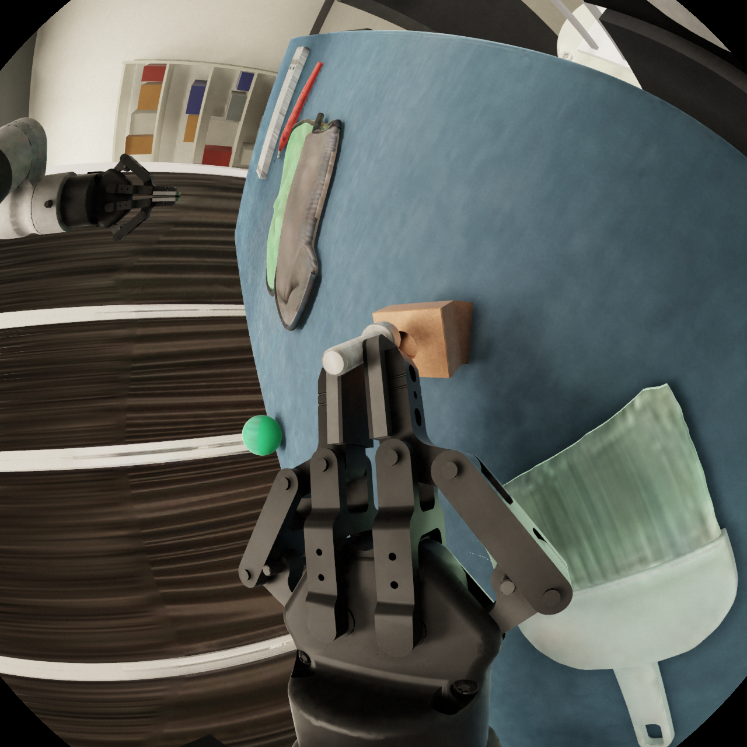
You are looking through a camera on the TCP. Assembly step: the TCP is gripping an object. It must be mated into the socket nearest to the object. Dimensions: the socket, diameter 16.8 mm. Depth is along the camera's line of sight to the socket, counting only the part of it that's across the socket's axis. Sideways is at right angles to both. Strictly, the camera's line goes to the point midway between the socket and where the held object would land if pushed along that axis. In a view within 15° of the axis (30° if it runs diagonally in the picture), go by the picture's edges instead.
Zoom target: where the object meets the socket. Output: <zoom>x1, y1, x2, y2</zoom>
<zoom>290, 260, 470, 440</zoom>
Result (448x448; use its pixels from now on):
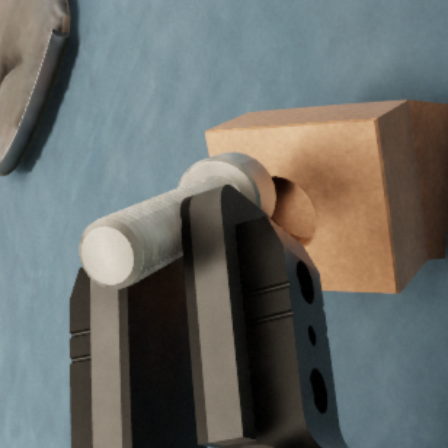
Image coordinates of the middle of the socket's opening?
(278, 216)
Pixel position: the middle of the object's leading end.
(236, 194)
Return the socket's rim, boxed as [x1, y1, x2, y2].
[241, 176, 316, 255]
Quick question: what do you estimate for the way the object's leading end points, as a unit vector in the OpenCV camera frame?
[0.37, -0.26, 0.89]
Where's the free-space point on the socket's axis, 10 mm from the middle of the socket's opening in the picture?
(254, 232)
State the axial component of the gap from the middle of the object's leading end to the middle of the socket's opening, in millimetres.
14.5
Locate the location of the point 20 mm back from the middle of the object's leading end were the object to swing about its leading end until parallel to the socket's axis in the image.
(176, 229)
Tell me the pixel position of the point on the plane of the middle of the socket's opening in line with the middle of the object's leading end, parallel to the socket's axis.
(272, 173)
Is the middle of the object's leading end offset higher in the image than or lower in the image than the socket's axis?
Higher
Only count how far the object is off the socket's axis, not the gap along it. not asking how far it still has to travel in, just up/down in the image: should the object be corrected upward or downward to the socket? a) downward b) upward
a
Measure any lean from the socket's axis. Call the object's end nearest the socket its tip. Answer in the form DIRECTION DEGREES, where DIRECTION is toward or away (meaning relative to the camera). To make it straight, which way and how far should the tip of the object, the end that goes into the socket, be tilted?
toward 13
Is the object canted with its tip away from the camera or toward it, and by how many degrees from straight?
Tip away from the camera, 13°
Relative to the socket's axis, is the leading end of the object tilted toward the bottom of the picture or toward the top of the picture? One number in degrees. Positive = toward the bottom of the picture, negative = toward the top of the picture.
1
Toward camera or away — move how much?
4.5 mm away from the camera.
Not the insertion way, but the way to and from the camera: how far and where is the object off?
4.5 mm too close to the camera
